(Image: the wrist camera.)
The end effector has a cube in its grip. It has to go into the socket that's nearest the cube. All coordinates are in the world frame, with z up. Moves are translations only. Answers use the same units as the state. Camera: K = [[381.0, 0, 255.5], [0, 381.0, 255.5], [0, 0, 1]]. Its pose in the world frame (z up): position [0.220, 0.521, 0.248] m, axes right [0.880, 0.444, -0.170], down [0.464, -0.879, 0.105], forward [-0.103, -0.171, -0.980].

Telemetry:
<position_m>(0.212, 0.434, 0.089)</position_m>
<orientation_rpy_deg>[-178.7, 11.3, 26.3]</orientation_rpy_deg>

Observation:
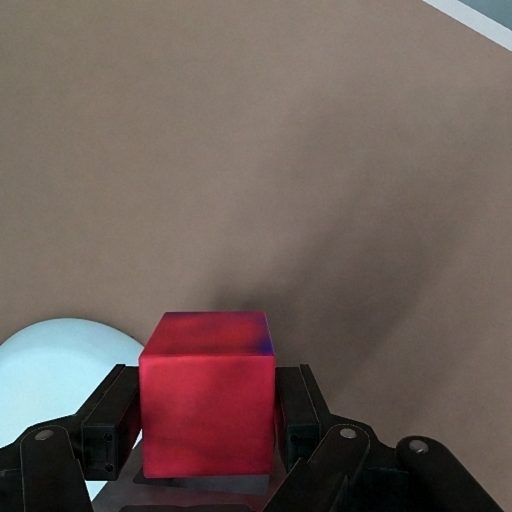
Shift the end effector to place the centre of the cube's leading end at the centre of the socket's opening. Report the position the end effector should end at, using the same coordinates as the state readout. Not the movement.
(0.215, 0.430, 0.089)
